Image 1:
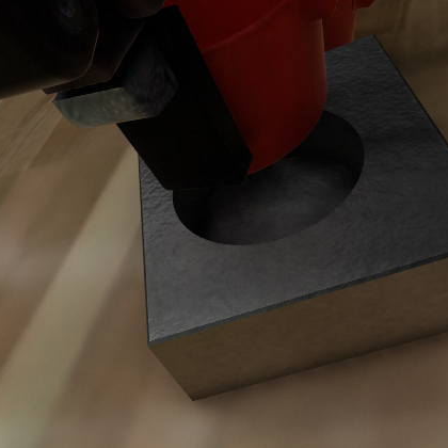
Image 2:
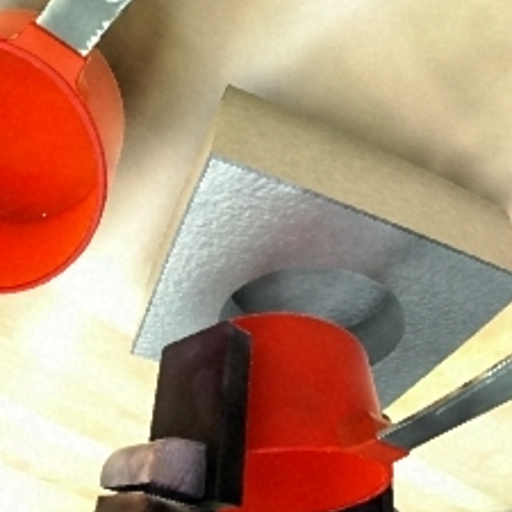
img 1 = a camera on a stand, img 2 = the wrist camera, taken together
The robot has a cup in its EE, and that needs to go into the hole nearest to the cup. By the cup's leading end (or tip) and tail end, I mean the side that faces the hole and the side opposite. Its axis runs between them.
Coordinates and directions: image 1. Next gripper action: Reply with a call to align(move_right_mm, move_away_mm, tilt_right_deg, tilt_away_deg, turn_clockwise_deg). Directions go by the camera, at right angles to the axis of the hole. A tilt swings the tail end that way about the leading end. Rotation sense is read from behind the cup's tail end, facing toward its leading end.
align(3.4, -10.6, -1, 5, 0)
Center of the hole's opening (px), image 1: (263, 169)
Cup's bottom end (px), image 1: (231, 115)
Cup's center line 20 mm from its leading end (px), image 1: (209, 47)
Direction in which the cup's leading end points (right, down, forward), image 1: [0.28, 0.50, 0.82]
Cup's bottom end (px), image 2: (271, 366)
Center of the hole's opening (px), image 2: (312, 331)
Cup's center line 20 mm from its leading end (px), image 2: (276, 434)
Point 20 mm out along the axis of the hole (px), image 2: (313, 393)
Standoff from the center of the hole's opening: 12.3 mm
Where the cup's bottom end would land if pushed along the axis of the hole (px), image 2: (272, 329)
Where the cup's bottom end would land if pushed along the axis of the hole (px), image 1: (244, 151)
